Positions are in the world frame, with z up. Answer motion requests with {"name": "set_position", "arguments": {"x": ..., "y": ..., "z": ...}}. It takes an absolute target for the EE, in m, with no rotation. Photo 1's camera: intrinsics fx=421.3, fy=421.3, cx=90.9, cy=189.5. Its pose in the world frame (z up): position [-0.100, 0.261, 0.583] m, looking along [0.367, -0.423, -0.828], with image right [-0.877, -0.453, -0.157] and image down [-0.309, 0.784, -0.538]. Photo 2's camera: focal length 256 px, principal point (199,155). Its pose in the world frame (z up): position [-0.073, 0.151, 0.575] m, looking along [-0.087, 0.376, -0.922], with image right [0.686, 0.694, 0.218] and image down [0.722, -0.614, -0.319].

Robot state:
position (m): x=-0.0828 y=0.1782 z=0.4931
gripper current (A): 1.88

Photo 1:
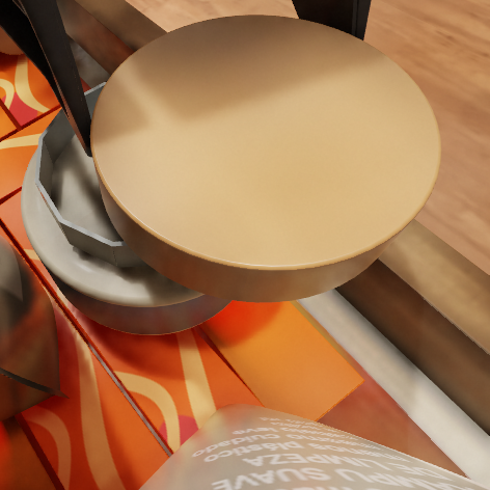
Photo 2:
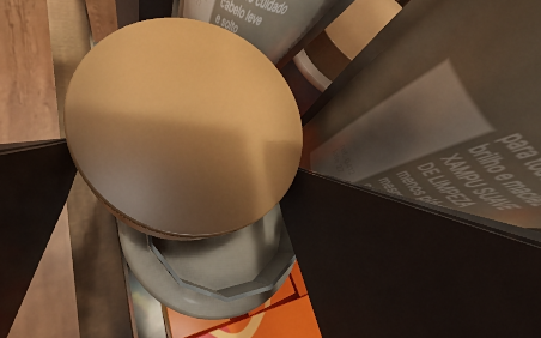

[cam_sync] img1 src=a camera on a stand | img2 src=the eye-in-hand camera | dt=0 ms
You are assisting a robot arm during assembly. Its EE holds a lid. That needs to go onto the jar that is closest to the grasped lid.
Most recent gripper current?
1.88 A

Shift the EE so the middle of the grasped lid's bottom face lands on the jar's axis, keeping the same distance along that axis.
{"name": "set_position", "arguments": {"x": -0.0509, "y": 0.1756, "z": 0.4931}}

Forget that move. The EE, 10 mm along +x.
{"name": "set_position", "arguments": {"x": -0.0728, "y": 0.1782, "z": 0.4931}}
